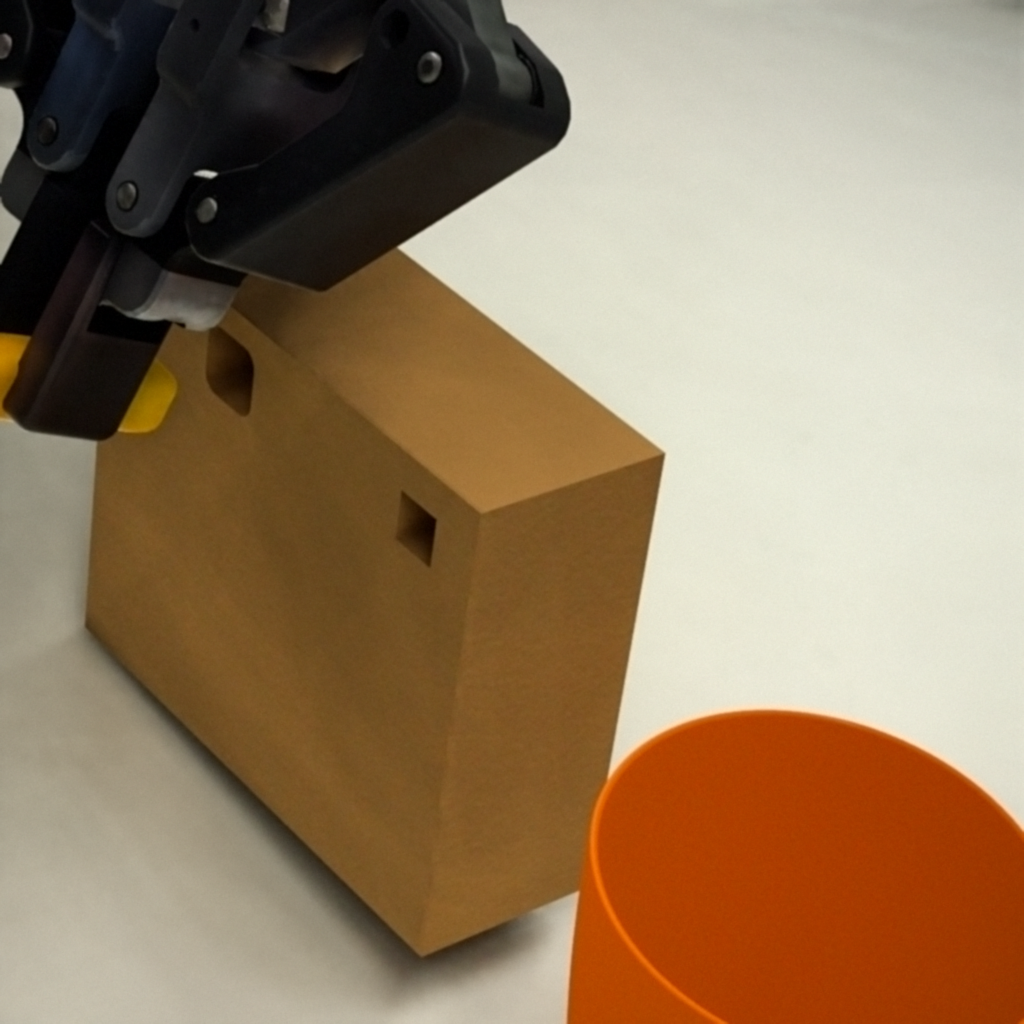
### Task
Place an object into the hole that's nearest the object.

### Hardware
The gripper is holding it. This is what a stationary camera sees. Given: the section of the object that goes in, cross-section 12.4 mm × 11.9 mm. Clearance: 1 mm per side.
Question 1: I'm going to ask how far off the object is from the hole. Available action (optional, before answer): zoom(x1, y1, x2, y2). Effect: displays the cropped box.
zoom(0, 290, 350, 640)
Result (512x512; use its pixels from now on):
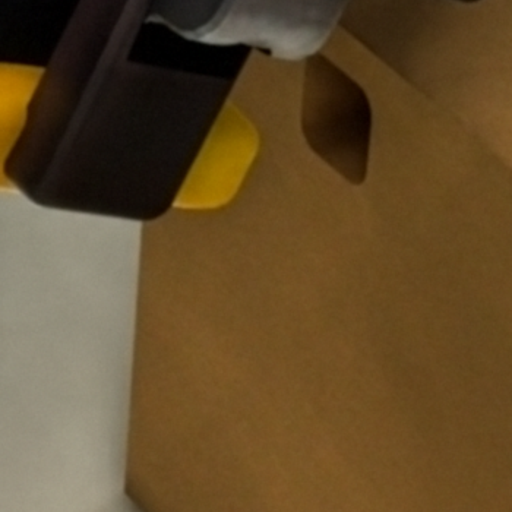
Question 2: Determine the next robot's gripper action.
Swing the object's back end 16.1 deg down in the image and 14.9 deg away from the camera, pivoting on its leading end. Roll it 6.0 deg counterclockwise, as seen from its back end. Then push it straight in.
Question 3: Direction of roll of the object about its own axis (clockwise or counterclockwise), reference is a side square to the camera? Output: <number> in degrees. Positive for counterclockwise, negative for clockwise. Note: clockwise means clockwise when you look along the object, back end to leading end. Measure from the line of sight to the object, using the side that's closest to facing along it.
-30.4
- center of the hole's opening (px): (335, 118)
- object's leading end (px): (228, 150)
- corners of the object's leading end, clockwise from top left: (224, 86), (272, 137), (232, 214), (184, 162)
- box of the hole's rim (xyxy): [300, 52, 371, 184]
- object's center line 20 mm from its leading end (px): (99, 136)
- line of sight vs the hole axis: 59.5 deg
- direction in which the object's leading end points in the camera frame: [0.66, 0.05, 0.75]
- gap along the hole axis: 15 mm
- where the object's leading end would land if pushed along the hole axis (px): (335, 119)
